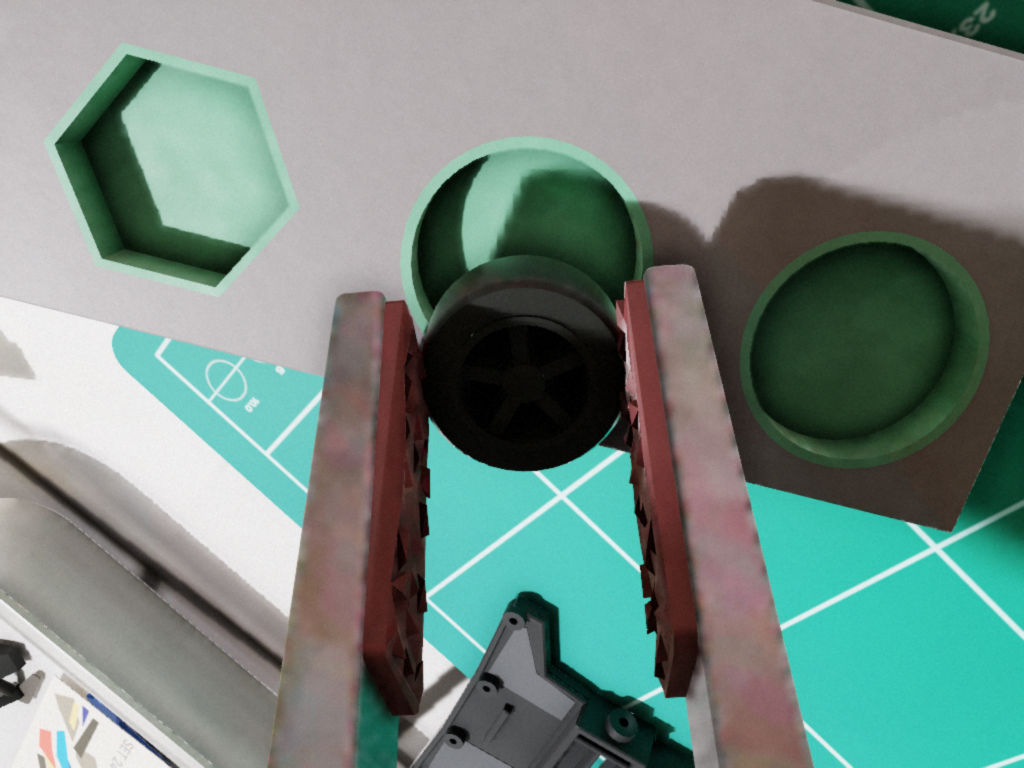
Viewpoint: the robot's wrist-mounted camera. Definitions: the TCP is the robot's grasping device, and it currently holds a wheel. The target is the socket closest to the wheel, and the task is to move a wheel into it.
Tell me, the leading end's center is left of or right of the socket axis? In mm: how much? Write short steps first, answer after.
Leading end at (524, 346), socket at (526, 267)
Gap along the axis ≈ 3.0 mm
Pushed straight in, it lands at (525, 340)
Its miss has a component of 1.3 px left
Scale that way ≈ 7.94 px/mm
Offset = 1.3 / 7.94 = 0.2 mm
Answer: 0.2 mm left

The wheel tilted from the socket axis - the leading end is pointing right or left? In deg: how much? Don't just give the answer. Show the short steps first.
Leading end at (524, 346)
10 mm back along its center line: (524, 380)
If it were straight, that would be at (524, 370)
The difference has a component of 0.4 px left
At about 8.74 px/mm, that's 0.4 / 8.74 = 0.0 mm
Its rear end leans asin(0.0 / 10) = 0° that way
Answer: 0°

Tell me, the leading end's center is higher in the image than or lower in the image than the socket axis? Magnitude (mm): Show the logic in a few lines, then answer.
Leading end at (524, 346), socket at (526, 267)
Gap along the axis ≈ 3.0 mm
Pushed straight in, it lands at (525, 340)
Its miss has a component of 73.2 px down in the image
Scale that way ≈ 7.76 px/mm
Offset = 73.2 / 7.76 = 9.4 mm
Answer: 9.4 mm lower

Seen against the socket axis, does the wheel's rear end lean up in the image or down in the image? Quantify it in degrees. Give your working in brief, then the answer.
Leading end at (524, 346)
10 mm back along its center line: (524, 380)
If it were straight, that would be at (524, 370)
The difference has a component of 9.9 px down in the image
At about 8.33 px/mm, that's 9.9 / 8.33 = 1.2 mm
Its rear end leans asin(1.2 / 10) = 7° that way, so its leading end points up in the image
Answer: 7° down

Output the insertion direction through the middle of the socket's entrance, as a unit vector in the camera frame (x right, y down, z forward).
[0.02, -0.31, 0.95]

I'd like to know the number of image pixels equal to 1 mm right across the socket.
8.0
